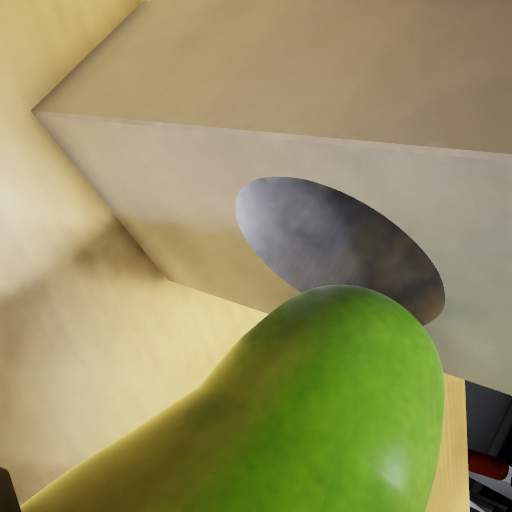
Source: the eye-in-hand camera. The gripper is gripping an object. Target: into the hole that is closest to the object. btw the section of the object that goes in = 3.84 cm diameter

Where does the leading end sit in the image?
[382, 304]
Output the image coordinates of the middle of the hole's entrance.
[332, 259]
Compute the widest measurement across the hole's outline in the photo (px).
235
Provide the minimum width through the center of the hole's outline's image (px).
109
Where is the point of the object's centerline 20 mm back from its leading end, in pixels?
[325, 412]
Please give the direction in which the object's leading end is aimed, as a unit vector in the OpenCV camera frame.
[0.51, -0.80, 0.31]
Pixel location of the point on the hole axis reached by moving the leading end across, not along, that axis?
[323, 274]
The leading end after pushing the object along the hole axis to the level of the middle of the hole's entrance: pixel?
[391, 289]
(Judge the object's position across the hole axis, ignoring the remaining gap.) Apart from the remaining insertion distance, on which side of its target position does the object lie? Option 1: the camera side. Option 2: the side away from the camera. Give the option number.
1
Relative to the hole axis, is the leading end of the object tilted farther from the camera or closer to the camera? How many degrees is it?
6° closer
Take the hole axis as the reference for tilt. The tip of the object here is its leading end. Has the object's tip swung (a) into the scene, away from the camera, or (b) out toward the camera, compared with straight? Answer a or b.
b
